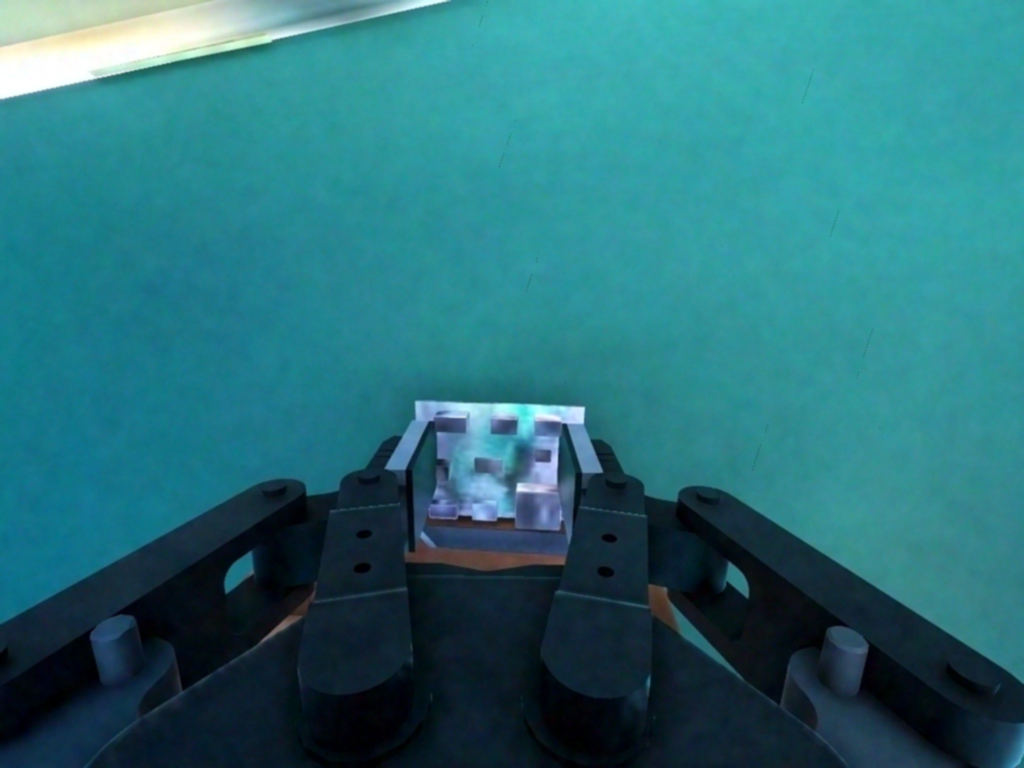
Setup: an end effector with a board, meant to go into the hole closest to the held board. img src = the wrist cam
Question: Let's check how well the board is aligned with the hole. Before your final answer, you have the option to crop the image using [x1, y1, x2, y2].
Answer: [390, 260, 790, 660]
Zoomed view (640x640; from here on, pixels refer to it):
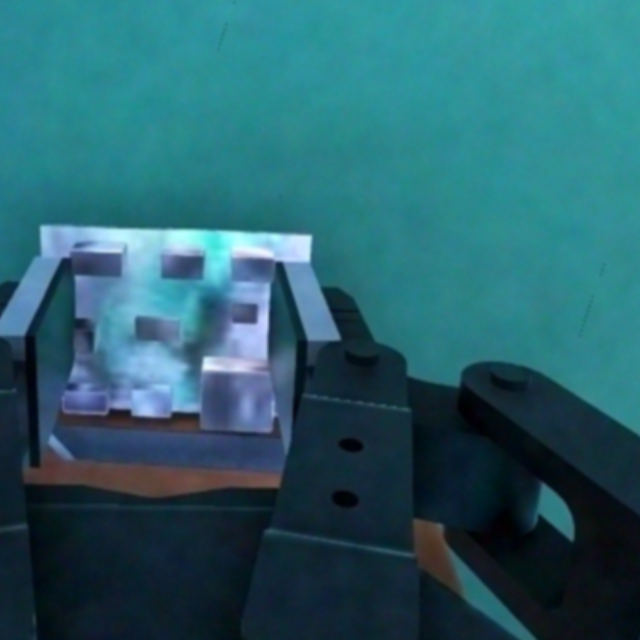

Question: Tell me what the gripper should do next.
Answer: Move the board 4 mm right and 8 mm to the near side. Then slide it straight in.
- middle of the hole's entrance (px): (189, 448)
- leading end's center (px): (171, 419)
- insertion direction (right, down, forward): [-0.03, 0.97, 0.24]
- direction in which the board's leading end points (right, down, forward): [-0.02, 0.97, 0.24]
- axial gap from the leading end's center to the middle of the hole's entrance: 2 mm
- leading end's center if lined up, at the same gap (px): (189, 440)
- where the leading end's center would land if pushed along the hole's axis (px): (170, 427)
